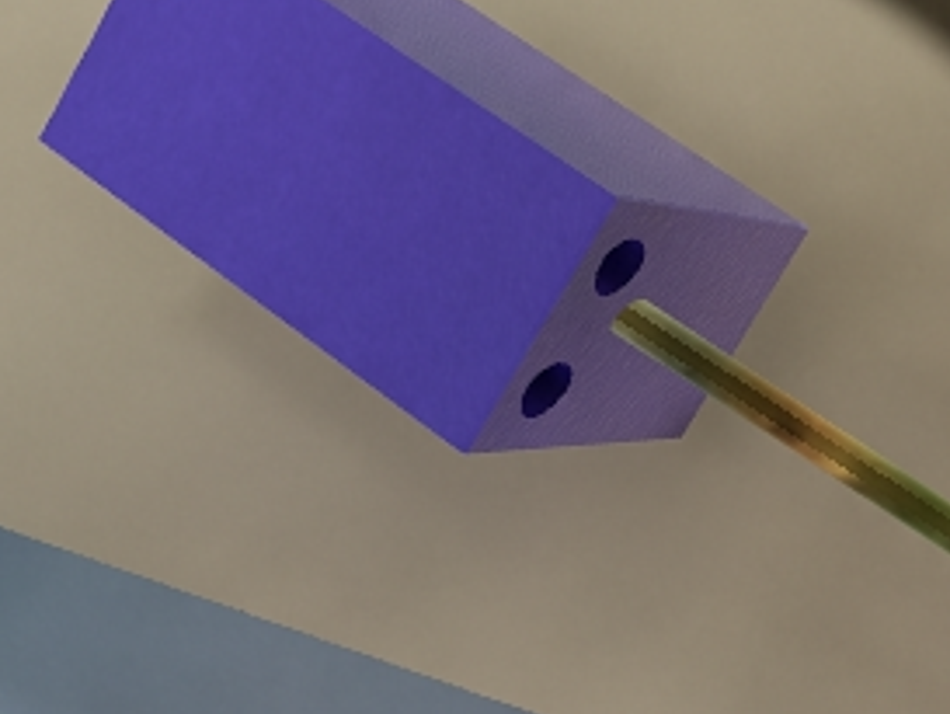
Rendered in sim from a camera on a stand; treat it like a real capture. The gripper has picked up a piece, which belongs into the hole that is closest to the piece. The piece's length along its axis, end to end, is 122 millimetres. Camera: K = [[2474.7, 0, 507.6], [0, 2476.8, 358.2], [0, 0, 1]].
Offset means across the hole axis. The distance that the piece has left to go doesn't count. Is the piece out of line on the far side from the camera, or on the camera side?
On the camera side, 2.0 mm.
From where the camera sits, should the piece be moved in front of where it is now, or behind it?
behind
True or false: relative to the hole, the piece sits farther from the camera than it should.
False
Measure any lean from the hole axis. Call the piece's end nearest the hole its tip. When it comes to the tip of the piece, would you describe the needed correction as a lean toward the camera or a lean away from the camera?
Away
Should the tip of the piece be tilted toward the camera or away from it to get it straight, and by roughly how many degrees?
Away from the camera, 7°
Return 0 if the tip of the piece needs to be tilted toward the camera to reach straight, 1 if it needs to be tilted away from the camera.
1
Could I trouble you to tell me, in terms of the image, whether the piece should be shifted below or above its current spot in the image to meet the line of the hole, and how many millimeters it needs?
Above, 2.8 mm
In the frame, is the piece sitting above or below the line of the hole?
Below
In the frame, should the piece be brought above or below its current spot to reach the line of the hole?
Above
